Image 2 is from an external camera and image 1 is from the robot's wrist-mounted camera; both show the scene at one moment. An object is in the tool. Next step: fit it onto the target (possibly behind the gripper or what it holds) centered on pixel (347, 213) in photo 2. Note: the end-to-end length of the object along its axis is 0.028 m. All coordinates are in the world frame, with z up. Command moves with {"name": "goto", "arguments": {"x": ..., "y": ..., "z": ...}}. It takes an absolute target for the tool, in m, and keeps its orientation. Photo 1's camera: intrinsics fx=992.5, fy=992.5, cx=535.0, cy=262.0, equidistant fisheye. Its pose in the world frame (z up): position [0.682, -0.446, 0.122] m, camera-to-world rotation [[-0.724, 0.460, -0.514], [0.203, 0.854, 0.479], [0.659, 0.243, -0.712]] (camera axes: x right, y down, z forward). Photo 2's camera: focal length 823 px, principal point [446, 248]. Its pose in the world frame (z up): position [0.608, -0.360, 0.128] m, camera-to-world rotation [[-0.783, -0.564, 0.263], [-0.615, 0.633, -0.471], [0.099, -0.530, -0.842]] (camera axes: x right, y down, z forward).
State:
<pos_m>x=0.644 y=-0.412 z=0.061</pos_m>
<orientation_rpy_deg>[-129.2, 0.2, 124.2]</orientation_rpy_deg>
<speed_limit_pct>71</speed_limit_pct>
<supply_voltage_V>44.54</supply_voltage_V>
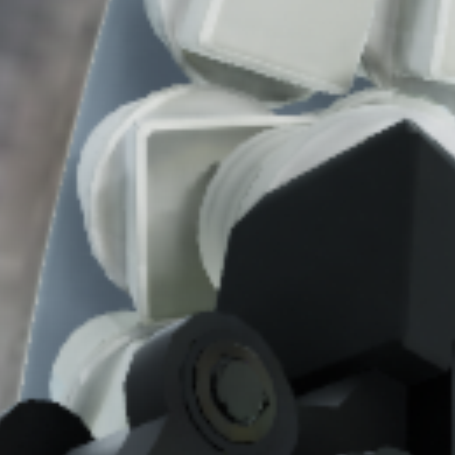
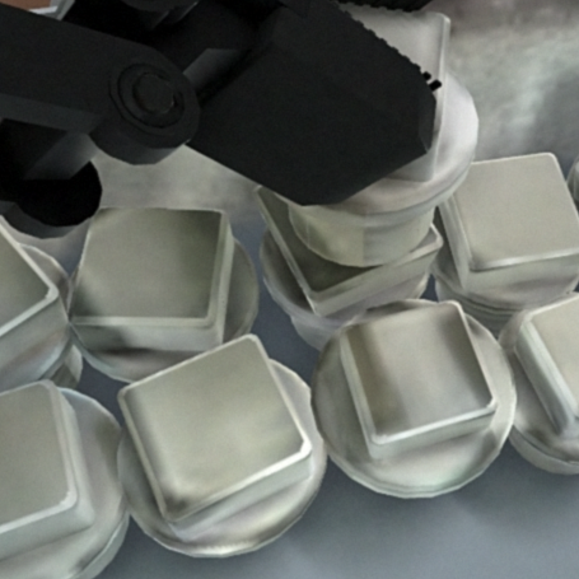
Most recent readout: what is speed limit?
71%

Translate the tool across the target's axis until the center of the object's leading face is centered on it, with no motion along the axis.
{"name": "goto", "arguments": {"x": 0.647, "y": -0.413, "z": 0.061}}
